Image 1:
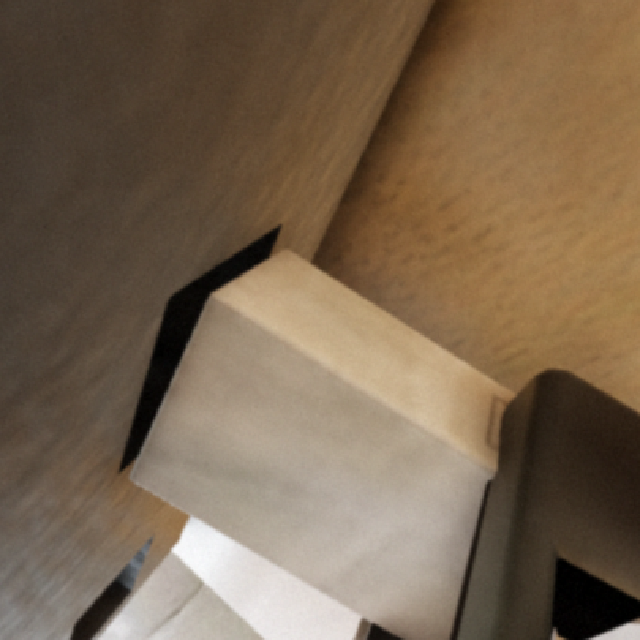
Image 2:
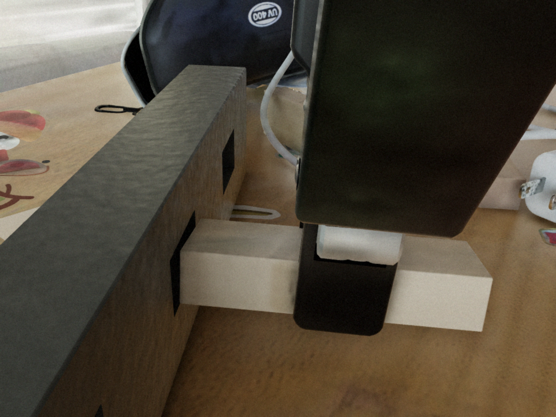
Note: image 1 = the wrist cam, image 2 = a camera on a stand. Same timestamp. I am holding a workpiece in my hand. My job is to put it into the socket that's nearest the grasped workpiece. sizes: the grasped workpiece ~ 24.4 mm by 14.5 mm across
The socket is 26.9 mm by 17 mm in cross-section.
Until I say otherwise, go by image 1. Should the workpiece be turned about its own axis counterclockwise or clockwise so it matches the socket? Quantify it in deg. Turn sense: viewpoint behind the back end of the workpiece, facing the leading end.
counterclockwise, 9°
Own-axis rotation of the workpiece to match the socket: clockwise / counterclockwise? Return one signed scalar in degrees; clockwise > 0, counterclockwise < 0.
-9
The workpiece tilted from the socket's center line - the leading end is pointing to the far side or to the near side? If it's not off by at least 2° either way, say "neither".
neither
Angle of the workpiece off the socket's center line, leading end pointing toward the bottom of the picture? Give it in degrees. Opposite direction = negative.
1
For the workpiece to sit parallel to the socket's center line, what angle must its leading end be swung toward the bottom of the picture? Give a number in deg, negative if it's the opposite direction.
-1
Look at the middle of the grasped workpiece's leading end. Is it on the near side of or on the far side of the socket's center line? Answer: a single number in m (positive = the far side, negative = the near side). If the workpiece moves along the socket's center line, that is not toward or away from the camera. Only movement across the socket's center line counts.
-0.0007
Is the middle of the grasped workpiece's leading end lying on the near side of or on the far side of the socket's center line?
near side
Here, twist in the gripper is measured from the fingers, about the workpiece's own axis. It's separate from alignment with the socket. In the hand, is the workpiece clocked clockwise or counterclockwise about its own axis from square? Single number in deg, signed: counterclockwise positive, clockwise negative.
-11
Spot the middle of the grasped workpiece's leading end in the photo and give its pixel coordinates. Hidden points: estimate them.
[208, 359]
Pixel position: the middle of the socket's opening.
[199, 350]
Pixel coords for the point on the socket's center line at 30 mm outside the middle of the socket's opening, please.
[439, 505]
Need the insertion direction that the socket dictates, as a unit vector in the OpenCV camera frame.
[-0.83, -0.55, -0.05]
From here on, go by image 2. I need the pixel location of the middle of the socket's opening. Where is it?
[185, 260]
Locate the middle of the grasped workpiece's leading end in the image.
[190, 258]
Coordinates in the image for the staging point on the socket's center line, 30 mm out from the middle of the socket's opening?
[297, 268]
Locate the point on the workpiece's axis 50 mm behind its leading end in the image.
[379, 275]
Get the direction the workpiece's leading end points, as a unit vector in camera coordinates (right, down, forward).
[-1.00, -0.08, 0.05]
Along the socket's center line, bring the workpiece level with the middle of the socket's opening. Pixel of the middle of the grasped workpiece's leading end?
[185, 257]
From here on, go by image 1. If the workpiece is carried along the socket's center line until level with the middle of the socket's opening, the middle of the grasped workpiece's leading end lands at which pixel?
[196, 351]
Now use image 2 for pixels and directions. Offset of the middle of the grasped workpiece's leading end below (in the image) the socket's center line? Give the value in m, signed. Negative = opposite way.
-0.0007
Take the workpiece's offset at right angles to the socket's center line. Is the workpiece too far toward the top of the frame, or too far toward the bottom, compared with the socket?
Too far toward the top
